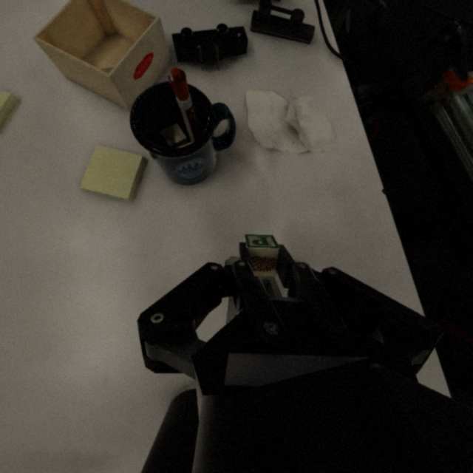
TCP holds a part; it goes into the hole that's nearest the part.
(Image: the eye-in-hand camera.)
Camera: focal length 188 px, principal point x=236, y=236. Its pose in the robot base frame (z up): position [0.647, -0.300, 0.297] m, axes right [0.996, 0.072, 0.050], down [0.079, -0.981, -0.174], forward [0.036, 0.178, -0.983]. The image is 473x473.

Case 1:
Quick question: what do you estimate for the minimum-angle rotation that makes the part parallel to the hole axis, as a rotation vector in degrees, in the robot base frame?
[-6, 1, -2]
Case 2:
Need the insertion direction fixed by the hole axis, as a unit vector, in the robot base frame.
[0.00, -0.89, -0.46]
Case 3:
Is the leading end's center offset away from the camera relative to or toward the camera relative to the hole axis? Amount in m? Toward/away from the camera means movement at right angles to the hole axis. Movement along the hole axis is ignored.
0.0008 m away
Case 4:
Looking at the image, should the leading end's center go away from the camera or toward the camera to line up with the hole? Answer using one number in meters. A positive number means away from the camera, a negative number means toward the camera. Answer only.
-0.0008
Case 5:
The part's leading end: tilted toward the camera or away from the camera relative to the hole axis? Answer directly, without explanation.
away
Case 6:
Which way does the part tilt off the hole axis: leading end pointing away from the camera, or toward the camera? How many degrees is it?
6° away
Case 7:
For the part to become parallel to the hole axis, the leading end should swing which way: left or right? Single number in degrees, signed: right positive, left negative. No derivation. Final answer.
-1
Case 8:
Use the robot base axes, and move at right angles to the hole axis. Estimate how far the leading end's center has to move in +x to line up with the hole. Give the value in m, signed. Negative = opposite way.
0.0003
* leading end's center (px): x=258, y=267
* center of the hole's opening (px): x=255, y=287
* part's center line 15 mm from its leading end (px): x=259, y=254
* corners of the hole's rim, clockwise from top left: x=238, y=277, x=269, y=279, x=275, y=298, x=240, y=295
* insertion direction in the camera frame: [-0.09, 0.95, 0.30]
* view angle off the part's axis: 58°
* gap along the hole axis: 0.0209 m
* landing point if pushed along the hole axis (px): x=255, y=286
